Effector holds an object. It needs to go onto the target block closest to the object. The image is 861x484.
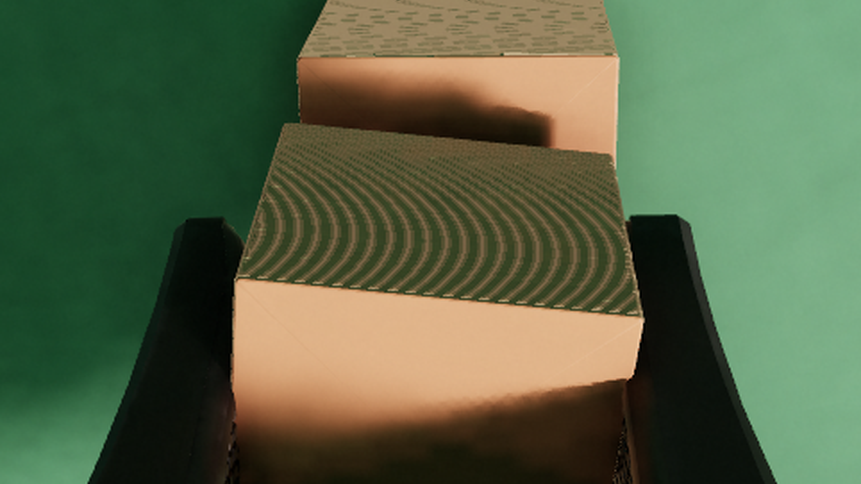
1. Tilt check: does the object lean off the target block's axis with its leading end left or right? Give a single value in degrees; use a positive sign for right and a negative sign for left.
-1

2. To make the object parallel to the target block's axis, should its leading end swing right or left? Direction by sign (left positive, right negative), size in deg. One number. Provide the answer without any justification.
-1

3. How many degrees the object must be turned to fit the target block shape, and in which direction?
7° counterclockwise

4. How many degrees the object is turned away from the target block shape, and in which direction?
7° clockwise

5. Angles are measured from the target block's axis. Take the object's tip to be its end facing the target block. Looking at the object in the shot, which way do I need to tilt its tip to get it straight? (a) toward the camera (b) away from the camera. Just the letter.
b

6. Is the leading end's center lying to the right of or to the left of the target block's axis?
left

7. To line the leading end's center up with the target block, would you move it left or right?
right

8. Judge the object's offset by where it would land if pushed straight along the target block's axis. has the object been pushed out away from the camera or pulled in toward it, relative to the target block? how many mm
pushed out away from the camera, 6.0 mm

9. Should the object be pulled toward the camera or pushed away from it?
pulled

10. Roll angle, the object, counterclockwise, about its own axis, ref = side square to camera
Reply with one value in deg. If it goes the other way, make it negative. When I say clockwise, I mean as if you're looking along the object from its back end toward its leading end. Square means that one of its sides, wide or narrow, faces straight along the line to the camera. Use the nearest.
-2
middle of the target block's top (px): (458,202)
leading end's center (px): (434,275)
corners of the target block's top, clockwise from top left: (293,55), (621,53), (612,339), (310,337)
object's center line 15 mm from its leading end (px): (428,359)
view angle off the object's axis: 29°
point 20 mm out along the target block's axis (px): (451,285)
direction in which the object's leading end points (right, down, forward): [0.04, -0.47, 0.88]
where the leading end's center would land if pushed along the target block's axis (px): (436,256)
